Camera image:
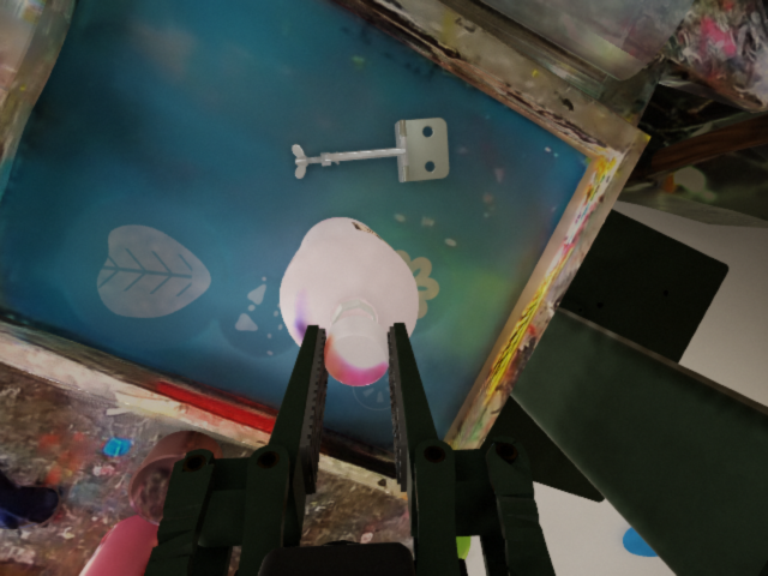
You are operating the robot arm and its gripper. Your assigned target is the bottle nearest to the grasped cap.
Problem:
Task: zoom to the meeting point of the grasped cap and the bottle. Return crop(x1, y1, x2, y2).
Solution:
crop(300, 280, 420, 400)
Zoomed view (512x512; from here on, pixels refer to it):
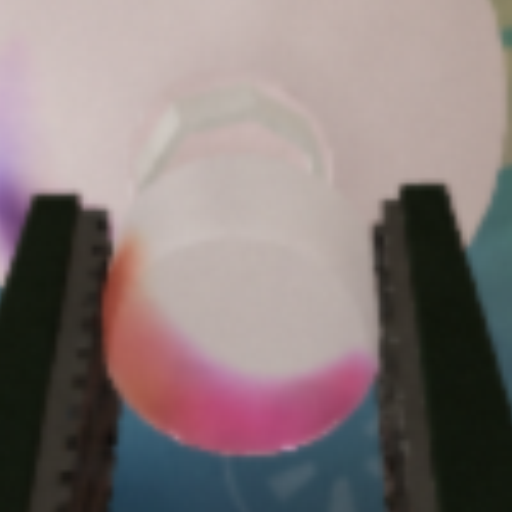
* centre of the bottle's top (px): (237, 203)
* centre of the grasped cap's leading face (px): (245, 271)
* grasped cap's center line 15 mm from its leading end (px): (241, 342)
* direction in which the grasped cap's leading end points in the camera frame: [-0.04, -0.34, 0.94]
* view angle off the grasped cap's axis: 27.0°
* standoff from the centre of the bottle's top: 17 mm
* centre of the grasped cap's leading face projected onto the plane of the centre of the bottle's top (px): (234, 221)
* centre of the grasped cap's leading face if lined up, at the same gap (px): (249, 252)
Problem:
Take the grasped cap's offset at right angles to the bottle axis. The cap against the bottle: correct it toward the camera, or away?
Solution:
toward the camera
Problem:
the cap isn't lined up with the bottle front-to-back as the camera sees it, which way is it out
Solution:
back, away from the camera
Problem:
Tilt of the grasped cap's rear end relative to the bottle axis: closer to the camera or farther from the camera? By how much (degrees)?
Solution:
farther, 6.9°
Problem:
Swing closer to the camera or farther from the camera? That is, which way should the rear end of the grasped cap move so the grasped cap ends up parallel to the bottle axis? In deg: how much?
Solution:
closer, 6.9°
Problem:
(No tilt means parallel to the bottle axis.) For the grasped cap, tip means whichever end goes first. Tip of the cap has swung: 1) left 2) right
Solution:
2
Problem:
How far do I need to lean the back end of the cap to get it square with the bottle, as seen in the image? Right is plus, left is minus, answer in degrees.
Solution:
6.8°
